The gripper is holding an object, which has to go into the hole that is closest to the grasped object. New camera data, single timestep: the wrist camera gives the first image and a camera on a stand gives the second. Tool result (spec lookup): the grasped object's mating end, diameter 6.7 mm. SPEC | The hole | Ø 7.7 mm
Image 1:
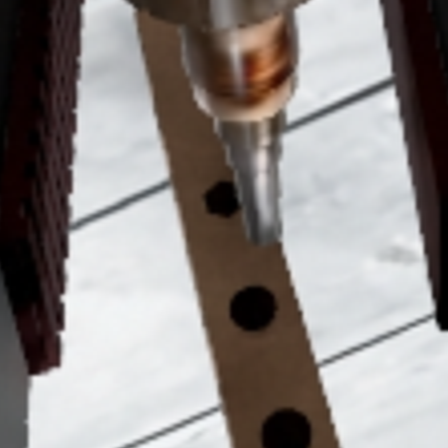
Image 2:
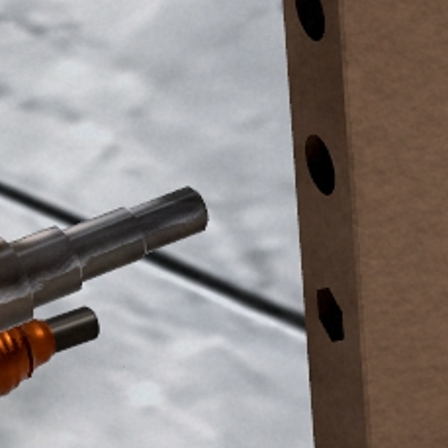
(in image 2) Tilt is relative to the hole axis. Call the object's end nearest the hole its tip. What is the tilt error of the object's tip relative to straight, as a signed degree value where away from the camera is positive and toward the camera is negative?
-4°
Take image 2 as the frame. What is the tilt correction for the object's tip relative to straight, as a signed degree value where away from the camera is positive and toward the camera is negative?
+4°
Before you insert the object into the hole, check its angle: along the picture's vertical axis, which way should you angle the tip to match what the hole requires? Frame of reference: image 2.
Down
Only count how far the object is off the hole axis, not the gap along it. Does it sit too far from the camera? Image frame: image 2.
Yes.
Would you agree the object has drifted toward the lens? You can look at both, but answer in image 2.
No
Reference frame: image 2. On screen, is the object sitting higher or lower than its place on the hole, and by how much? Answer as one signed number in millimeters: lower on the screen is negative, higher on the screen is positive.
-0.8 mm
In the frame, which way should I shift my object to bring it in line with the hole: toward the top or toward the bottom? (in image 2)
top
